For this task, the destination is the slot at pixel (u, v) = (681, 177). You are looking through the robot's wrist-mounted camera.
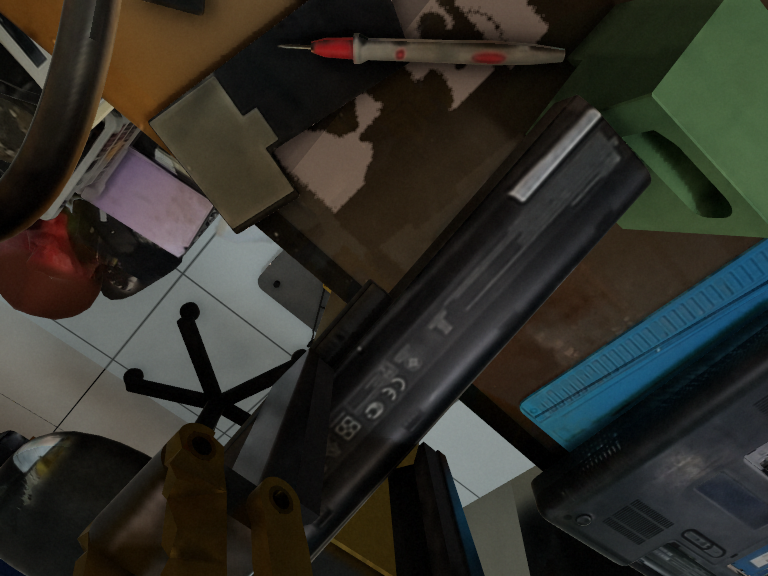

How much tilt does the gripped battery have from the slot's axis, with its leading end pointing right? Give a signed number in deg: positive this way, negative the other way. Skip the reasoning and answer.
4
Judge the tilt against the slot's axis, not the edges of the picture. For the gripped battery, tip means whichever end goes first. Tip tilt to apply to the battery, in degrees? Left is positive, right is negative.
+4°
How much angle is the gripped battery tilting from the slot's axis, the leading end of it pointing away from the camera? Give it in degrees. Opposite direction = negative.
-1
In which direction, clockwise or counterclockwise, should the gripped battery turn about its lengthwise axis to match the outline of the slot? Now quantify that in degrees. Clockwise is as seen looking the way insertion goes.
0°
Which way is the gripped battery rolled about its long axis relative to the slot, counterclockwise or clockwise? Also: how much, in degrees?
0°
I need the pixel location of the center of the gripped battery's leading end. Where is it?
[608, 142]
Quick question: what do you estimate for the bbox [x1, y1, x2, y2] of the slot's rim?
[622, 130, 732, 217]
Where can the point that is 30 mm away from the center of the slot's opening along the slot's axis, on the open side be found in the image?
[629, 243]
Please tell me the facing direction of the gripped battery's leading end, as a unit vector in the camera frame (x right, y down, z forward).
[0.66, -0.75, -0.05]
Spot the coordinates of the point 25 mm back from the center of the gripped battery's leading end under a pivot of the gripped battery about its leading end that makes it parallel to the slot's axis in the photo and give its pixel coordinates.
[566, 196]
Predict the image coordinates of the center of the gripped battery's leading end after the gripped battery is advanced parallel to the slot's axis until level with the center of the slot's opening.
[614, 134]
